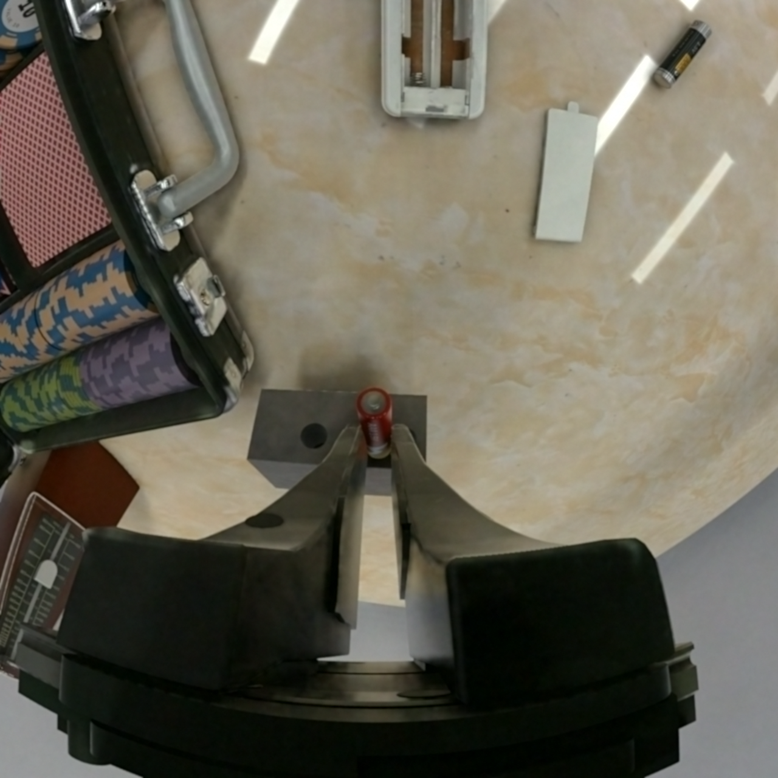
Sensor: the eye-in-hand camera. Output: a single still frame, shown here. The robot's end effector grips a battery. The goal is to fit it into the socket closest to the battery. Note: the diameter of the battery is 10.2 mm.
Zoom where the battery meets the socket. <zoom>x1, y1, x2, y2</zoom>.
<zoom>300, 360, 450, 510</zoom>
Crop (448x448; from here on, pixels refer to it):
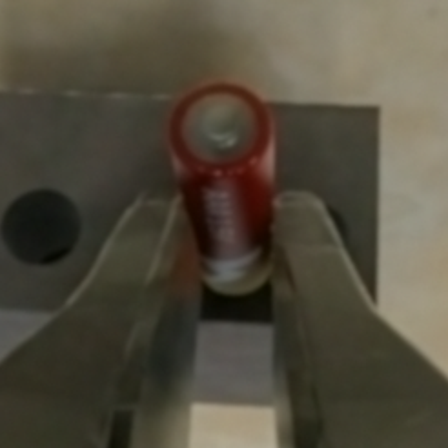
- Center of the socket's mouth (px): [308, 240]
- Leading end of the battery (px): [235, 258]
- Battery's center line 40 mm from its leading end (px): [221, 139]
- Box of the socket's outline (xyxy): [266, 201, 350, 279]
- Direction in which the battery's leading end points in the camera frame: [0.01, 0.43, 0.90]
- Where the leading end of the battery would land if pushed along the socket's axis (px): [236, 266]

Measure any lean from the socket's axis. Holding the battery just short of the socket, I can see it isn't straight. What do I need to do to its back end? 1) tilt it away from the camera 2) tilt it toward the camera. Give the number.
1

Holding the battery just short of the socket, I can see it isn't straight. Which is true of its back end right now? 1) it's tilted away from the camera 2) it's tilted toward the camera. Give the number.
2

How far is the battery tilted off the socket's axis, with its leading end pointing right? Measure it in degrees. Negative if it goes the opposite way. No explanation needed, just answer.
0

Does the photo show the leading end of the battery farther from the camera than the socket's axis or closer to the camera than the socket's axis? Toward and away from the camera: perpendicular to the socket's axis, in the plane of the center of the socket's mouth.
Closer

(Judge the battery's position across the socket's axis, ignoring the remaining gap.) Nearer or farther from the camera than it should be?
nearer

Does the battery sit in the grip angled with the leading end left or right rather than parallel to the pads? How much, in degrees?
0°
